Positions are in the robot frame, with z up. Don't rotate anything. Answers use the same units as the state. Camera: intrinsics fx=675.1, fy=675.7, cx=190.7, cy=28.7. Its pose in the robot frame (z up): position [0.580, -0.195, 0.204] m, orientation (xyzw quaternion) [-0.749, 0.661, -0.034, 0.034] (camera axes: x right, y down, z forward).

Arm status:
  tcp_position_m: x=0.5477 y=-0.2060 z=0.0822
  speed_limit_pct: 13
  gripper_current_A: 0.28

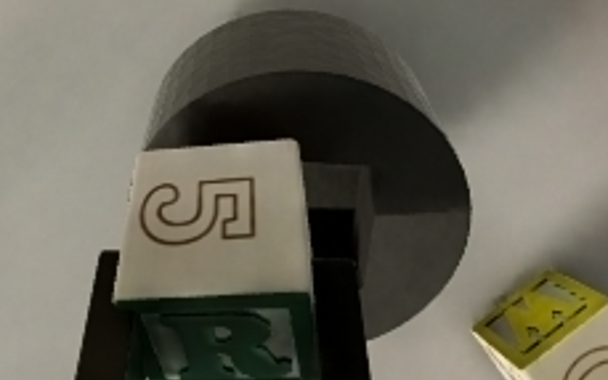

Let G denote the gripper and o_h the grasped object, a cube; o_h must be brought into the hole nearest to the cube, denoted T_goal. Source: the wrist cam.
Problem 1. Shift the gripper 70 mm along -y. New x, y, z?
x=0.5477 y=-0.2760 z=0.0822
